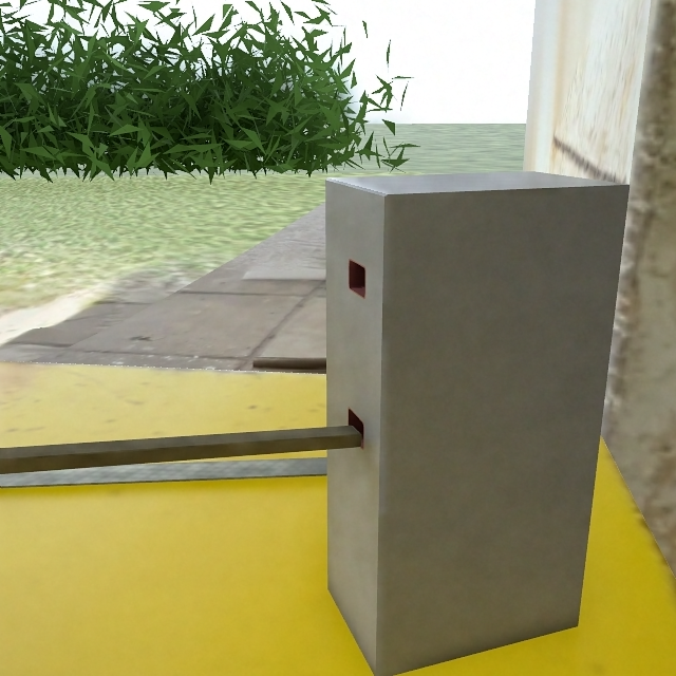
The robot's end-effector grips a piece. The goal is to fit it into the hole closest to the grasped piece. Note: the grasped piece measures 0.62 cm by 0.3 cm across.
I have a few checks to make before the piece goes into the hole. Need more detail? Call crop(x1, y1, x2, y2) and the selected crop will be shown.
crop(220, 350, 400, 530)
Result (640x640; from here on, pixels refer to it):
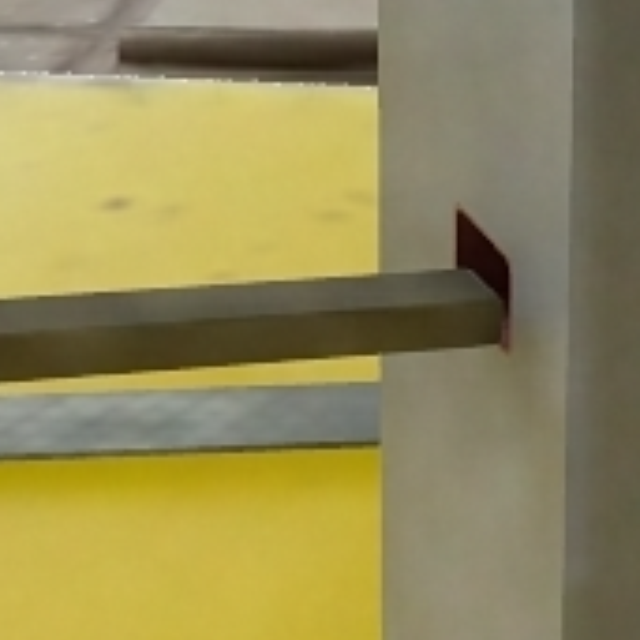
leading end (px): x=487, y=306
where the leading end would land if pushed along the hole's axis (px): x=502, y=303
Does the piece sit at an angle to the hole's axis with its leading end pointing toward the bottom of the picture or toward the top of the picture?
down
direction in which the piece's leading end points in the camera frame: [0.94, -0.02, 0.34]
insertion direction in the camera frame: [0.94, -0.10, 0.32]
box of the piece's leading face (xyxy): [467, 265, 507, 348]
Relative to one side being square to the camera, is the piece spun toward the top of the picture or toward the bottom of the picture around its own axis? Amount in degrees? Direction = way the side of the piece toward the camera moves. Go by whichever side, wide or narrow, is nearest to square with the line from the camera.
down, 21.7°
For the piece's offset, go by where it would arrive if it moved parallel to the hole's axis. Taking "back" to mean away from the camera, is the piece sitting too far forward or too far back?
too far forward
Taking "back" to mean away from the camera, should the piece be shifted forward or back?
back
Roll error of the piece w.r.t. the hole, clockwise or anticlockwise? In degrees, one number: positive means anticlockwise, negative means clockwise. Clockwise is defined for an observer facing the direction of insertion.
3.4
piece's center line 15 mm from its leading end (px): x=248, y=322
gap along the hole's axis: 1.0 mm
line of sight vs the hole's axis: 71.1°
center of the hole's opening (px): x=482, y=278
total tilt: 4.7°
